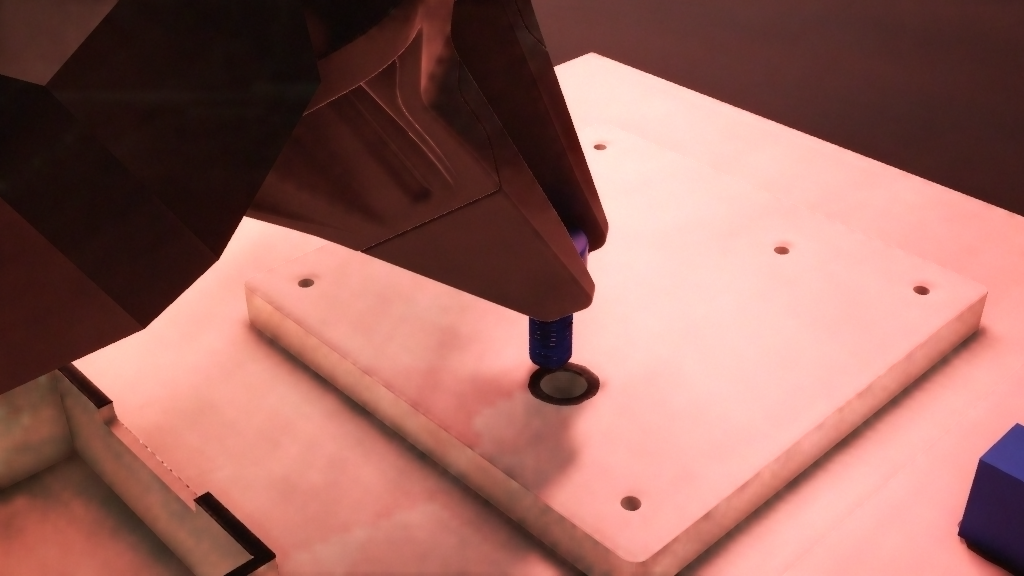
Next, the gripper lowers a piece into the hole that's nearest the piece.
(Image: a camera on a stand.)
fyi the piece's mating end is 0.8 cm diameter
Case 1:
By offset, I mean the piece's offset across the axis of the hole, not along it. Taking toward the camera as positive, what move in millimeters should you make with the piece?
5.0 mm
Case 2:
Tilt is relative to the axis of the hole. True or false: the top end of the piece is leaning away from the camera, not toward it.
False
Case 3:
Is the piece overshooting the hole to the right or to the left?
left
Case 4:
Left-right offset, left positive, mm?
2.6 mm
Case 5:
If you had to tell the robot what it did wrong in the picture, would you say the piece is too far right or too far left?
I'd say it's too far left.
